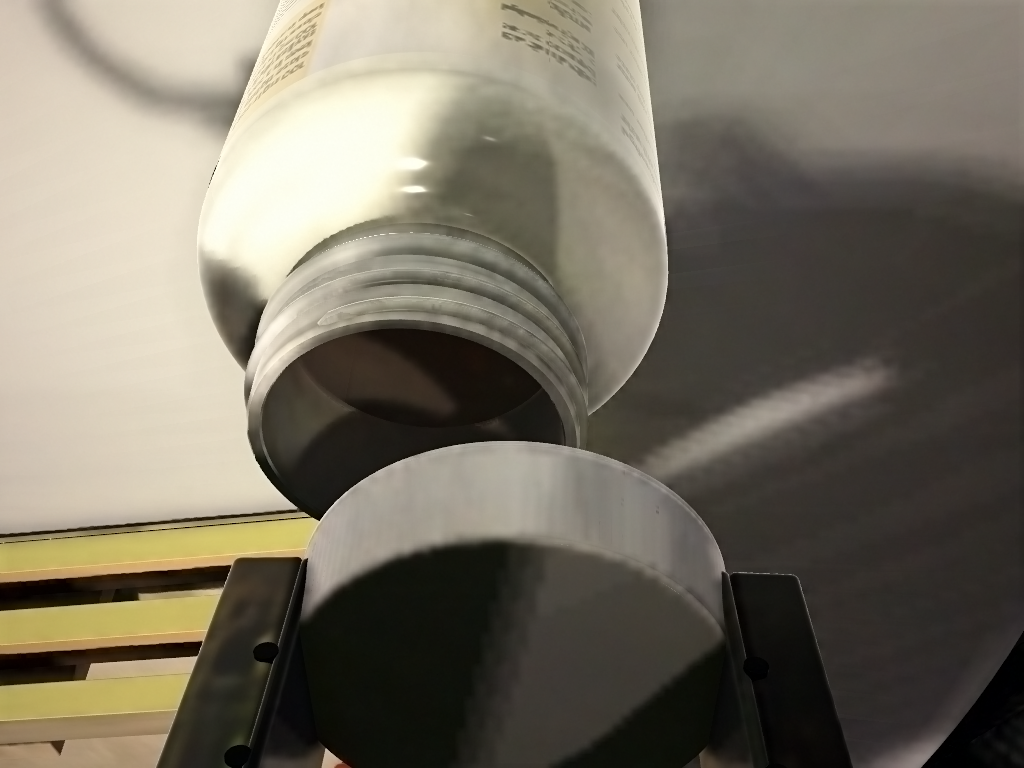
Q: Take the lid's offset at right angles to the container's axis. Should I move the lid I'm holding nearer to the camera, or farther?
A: I should move it nearer.
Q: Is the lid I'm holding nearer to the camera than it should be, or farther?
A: It's farther than it should be.
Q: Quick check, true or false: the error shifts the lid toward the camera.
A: False
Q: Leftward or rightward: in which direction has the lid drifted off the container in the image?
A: Rightward
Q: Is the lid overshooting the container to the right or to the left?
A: right
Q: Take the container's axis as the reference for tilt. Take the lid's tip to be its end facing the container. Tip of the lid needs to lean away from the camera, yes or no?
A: No
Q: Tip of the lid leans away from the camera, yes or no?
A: Yes
